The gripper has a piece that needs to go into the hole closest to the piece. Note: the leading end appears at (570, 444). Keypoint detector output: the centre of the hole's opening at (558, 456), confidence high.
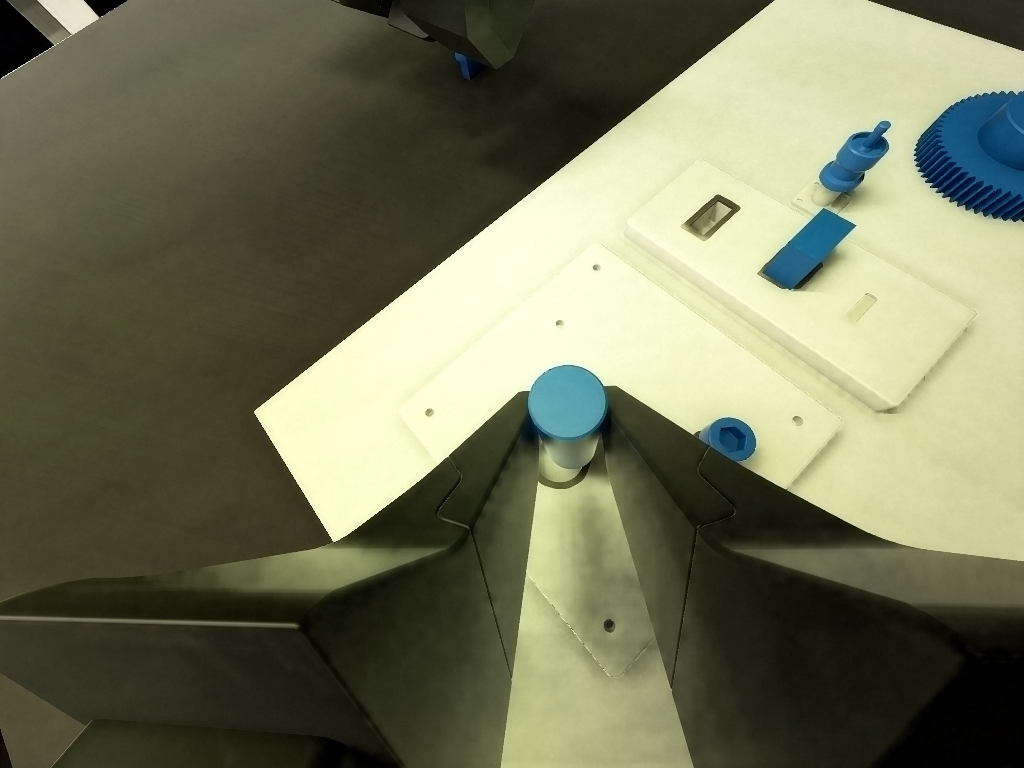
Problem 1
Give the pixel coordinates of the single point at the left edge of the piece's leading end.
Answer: (546, 445)
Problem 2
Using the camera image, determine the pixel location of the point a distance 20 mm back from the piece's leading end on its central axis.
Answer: (569, 431)
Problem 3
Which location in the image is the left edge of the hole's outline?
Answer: (533, 457)
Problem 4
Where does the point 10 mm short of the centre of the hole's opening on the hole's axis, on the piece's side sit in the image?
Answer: (559, 452)
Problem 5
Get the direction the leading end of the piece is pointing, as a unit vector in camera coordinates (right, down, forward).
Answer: [0.17, 0.34, 0.93]
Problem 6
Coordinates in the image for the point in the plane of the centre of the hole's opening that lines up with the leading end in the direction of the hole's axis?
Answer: (569, 448)
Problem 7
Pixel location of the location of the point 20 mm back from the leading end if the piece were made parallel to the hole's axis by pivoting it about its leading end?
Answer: (573, 431)
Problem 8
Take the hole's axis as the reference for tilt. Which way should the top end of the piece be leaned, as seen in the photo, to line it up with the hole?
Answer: Right
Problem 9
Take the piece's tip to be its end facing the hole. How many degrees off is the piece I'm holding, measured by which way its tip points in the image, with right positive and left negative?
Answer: 3.2°
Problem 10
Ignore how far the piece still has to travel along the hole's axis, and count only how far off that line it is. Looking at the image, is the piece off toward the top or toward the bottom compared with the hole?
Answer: It's off toward the top of the image.
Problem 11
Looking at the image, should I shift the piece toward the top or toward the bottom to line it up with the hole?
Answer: Shift it toward the bottom of the image.
